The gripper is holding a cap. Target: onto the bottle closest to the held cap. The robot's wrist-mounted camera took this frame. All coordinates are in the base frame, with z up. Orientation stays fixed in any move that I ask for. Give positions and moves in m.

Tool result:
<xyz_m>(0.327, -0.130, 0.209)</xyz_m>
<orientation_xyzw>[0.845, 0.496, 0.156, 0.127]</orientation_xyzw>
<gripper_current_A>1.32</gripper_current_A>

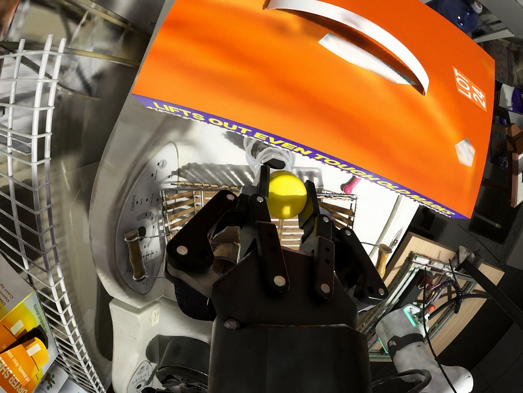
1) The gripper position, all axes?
(0.327, -0.130, 0.209)
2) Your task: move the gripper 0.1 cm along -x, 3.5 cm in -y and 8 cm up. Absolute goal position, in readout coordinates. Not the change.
(0.326, -0.165, 0.289)
